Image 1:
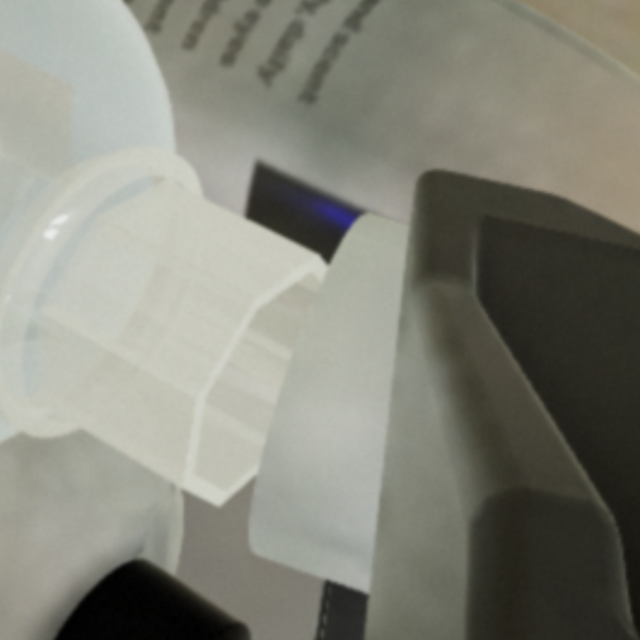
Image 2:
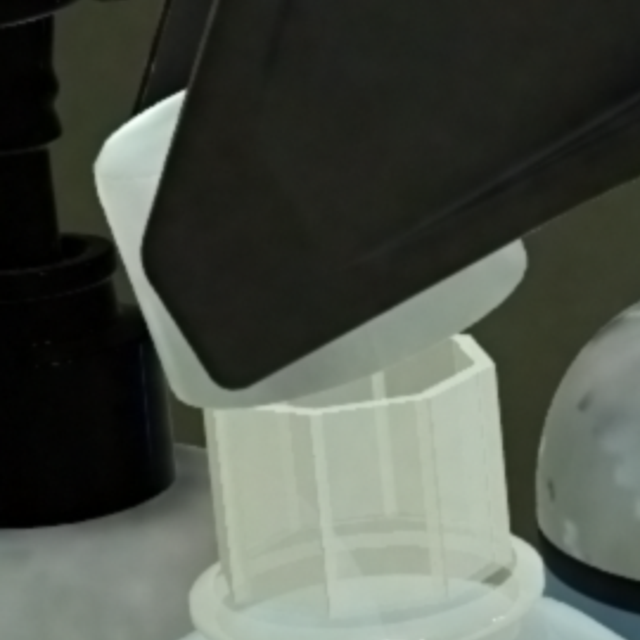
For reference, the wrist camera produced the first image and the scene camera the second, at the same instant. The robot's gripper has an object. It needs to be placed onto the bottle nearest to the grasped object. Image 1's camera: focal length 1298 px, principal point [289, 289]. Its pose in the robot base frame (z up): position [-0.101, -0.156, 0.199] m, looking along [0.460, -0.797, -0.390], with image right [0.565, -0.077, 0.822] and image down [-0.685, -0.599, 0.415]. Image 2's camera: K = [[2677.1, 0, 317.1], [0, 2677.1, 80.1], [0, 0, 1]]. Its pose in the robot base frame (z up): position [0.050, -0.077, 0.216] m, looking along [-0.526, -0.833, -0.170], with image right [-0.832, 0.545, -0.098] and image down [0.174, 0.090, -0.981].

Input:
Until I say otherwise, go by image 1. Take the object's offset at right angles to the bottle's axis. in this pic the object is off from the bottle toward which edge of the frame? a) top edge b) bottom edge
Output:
a
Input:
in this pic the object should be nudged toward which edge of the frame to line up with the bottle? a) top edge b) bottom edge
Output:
b
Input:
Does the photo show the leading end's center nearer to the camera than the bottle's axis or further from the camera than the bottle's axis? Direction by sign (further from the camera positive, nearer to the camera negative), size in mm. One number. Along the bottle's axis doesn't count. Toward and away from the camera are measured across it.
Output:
-2
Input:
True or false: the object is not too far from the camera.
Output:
True
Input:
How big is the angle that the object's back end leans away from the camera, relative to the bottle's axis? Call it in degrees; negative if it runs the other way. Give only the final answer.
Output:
12
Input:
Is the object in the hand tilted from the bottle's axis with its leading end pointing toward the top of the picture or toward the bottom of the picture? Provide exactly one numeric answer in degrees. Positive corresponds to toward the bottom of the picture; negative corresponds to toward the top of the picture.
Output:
9
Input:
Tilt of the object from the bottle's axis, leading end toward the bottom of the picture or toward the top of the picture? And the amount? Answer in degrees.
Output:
9° down
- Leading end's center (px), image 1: [313, 382]
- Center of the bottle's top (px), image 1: [267, 382]
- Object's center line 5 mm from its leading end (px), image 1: [371, 402]
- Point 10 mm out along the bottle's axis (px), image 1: [368, 437]
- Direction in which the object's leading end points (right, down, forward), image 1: [-0.93, -0.30, 0.19]
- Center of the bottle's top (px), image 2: [344, 368]
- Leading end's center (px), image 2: [349, 322]
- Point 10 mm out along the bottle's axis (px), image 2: [332, 243]
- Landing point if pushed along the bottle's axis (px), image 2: [355, 376]
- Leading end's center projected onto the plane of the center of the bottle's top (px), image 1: [270, 359]
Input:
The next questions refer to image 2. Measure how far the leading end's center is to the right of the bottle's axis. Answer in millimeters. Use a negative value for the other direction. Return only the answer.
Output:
1
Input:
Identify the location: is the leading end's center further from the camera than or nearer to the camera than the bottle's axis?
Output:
Nearer
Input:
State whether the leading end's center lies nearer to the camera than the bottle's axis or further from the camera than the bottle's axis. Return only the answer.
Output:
Nearer
